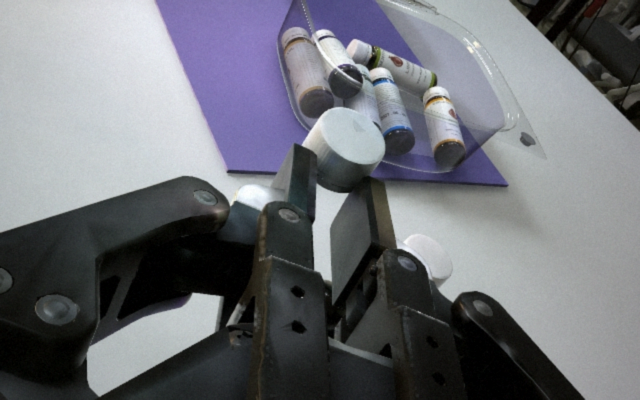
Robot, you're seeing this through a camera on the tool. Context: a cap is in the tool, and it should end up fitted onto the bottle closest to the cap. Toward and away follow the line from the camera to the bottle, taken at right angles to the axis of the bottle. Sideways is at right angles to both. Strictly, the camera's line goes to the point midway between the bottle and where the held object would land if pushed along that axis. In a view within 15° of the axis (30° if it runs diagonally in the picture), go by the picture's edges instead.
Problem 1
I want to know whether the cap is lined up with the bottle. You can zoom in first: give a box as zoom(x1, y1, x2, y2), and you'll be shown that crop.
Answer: zoom(180, 60, 450, 330)
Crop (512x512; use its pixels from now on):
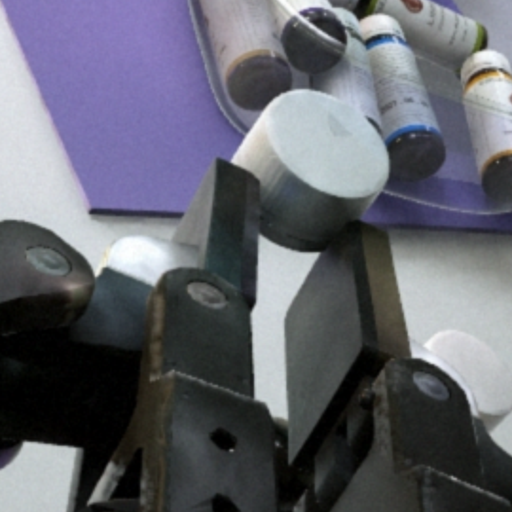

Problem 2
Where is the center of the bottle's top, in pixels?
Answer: (284, 454)

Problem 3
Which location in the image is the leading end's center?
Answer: (289, 197)

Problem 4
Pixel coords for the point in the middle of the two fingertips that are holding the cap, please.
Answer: (273, 246)

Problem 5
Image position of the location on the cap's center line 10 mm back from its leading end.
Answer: (317, 157)

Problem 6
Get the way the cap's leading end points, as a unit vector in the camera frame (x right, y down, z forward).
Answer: [-0.42, 0.56, 0.72]

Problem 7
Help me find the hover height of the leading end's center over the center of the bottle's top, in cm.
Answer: 3.9 cm

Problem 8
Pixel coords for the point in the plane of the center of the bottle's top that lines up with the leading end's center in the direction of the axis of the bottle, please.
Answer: (182, 347)

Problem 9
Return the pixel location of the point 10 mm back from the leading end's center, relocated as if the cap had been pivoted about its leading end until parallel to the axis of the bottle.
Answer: (321, 152)

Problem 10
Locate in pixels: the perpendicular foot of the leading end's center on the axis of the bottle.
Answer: (408, 313)

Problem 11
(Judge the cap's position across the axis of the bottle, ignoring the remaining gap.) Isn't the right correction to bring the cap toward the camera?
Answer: Yes

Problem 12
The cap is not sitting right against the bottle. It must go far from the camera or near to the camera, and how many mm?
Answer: Near to the camera, by 5 mm.

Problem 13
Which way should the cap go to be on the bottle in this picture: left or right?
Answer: right

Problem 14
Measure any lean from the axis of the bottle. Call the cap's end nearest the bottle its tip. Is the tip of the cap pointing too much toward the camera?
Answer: No

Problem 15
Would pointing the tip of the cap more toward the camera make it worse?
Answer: No

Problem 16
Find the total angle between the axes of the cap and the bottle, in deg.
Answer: 9°
